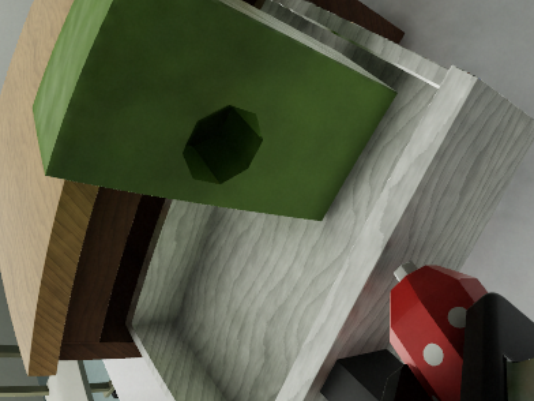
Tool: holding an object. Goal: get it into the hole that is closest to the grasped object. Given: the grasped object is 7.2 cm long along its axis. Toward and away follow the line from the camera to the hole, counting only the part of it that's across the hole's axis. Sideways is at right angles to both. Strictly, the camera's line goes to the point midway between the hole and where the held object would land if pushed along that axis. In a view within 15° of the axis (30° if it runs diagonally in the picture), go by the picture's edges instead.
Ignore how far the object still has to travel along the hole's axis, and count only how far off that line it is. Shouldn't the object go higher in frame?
No
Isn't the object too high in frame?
Yes
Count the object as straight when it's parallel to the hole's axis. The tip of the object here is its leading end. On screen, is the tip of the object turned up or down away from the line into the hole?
up
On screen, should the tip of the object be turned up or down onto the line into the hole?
down
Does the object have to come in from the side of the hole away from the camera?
Yes
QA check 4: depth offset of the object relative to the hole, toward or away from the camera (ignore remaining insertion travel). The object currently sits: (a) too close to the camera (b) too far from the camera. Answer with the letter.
b
